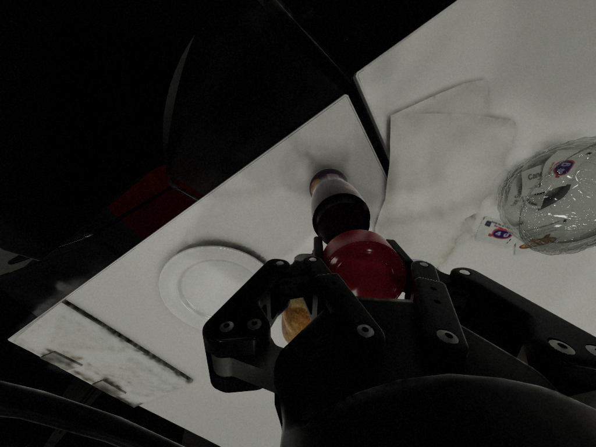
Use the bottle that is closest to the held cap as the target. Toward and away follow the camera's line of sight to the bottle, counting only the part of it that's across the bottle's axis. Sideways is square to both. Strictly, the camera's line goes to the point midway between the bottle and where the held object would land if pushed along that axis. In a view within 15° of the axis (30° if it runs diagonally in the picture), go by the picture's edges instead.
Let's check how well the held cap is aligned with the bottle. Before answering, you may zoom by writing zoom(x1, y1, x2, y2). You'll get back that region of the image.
zoom(290, 170, 430, 310)
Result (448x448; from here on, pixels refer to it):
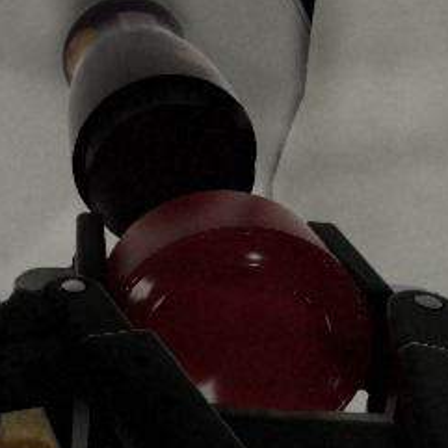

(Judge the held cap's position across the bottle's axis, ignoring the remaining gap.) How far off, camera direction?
12 mm too far from the camera.

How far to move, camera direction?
12 mm toward the camera.

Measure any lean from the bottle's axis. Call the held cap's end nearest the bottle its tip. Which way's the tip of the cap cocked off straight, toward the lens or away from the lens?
Away

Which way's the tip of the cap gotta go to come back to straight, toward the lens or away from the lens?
Toward

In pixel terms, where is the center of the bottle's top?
(171, 181)

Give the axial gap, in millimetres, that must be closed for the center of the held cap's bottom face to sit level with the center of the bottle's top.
33 mm

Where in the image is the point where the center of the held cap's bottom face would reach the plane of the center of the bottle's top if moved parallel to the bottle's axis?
(184, 219)

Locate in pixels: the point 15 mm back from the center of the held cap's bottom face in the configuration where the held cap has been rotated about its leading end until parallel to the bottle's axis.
(232, 344)
